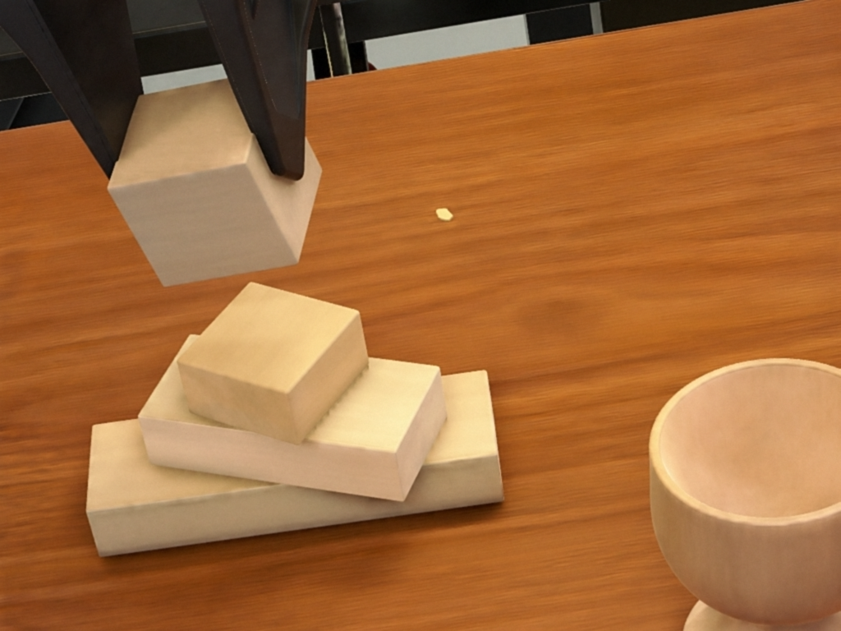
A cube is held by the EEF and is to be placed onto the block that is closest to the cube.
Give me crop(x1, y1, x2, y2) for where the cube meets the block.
crop(0, 40, 430, 470)
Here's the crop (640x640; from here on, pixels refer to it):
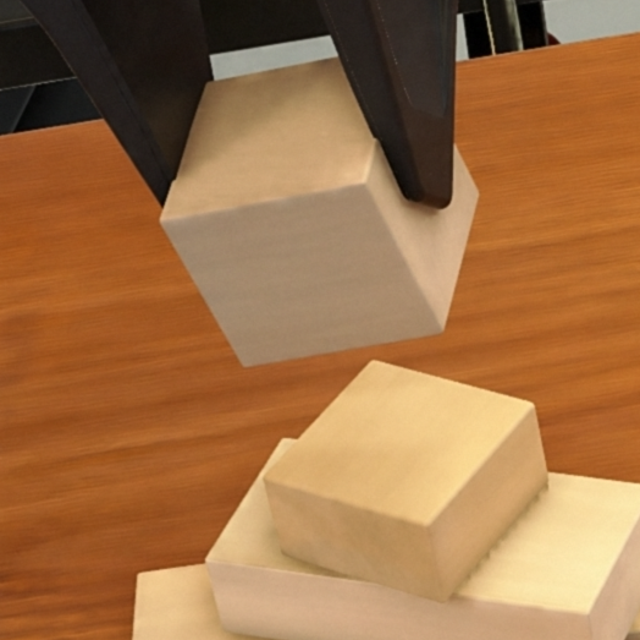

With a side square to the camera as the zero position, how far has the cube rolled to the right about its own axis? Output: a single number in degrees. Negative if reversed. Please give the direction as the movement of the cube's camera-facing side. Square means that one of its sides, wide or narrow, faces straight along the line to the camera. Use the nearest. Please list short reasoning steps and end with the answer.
Across its bottom, its midline runs from (264, 298) to (463, 263)
Square to the camera, that would run from (266, 332) to (460, 229)
So it's rolled about 29° to the left
Final answer: -29

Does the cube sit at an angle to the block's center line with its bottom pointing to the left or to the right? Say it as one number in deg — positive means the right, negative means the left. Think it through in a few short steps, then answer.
Bottom at (363, 281)
20 mm back along its center line: (306, 174)
If it were straight, that would be at (336, 162)
The difference has a component of 32.6 px to the left
At about 7.47 px/mm, that's 32.6 / 7.47 = 4.4 mm
Its top leans asin(4.4 / 20) = 13° that way, so its bottom points to the right
Final answer: 13

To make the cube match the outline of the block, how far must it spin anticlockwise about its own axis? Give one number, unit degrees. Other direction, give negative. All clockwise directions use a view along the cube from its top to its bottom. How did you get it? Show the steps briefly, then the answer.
Across its bottom, its midline runs from (264, 298) to (463, 263)
Matched to the block, that would run from (279, 270) to (449, 291)
So it's rolled about 21° anticlockwise
Final answer: -21

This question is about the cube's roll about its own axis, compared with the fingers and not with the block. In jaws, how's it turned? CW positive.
+2°

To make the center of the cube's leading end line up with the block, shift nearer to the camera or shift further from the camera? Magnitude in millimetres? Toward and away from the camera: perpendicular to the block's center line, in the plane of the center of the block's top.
further, 0.6 mm

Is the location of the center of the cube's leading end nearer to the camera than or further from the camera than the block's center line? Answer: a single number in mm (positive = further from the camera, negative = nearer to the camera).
-0.6

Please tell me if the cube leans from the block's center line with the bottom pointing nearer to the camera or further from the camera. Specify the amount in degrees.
further, 1°

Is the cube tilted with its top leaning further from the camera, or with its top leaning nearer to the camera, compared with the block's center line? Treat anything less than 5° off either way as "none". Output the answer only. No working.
none

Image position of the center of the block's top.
(398, 438)

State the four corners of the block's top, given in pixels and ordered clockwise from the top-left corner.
(371, 356), (537, 400), (427, 525), (258, 476)

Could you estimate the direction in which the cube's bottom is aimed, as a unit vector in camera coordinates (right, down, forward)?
[0.34, 0.69, 0.63]

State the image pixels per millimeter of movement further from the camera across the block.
4.3

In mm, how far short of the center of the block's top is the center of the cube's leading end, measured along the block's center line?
28.5 mm

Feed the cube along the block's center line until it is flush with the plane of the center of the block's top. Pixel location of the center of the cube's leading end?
(398, 441)
